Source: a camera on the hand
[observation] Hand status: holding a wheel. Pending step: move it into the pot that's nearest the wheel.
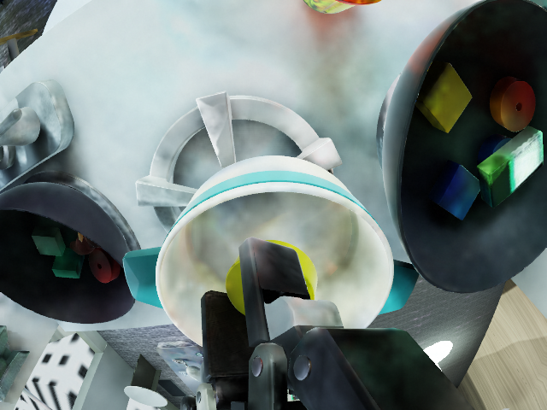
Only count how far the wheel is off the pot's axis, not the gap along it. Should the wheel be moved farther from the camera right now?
Yes

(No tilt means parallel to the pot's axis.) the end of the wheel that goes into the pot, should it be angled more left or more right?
left

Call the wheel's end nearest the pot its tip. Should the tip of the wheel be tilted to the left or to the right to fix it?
The tip should be tilted to the left.

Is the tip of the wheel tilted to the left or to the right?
The tip is tilted to the right.

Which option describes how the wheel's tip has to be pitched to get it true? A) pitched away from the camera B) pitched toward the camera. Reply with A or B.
B

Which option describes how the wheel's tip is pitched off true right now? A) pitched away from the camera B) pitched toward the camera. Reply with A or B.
A

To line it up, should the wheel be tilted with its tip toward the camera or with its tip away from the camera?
Tilt it 5° with its tip toward the camera.
